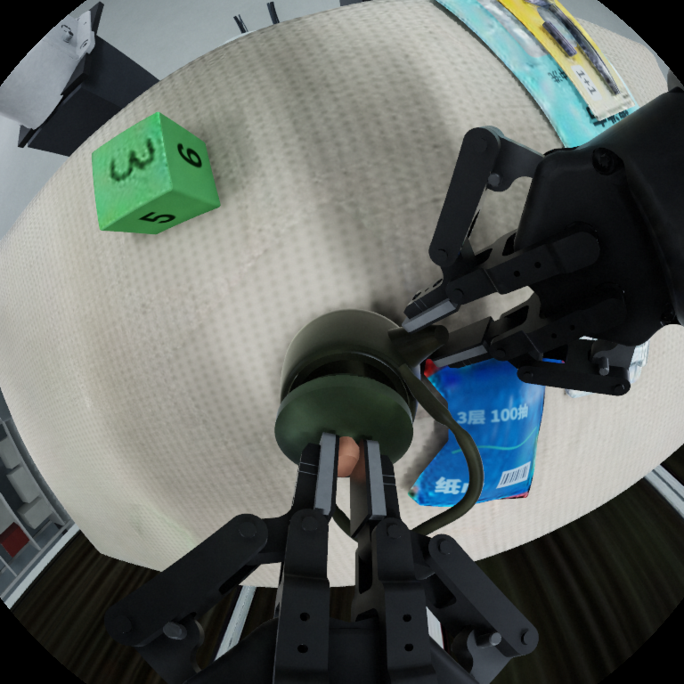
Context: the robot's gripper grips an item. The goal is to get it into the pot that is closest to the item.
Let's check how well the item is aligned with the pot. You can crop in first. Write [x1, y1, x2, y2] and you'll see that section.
[270, 270, 530, 530]
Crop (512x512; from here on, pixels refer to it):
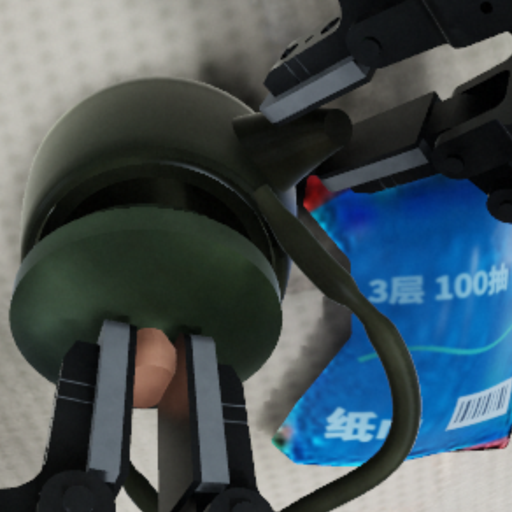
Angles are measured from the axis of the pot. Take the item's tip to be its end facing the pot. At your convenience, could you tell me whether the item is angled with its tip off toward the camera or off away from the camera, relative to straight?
Toward
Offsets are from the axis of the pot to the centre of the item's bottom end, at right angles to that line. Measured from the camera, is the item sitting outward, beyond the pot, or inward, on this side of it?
Inward
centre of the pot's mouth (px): x=152, y=281
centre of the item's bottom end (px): x=146, y=291
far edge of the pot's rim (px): x=140, y=378
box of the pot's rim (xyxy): [32, 163, 276, 379]
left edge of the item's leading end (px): x=37, y=281
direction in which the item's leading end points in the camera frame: [0.02, -0.50, 0.86]
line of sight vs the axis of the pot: 28°
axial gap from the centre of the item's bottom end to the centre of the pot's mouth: 12.9 mm
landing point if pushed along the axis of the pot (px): x=149, y=268
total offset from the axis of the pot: 4.3 mm
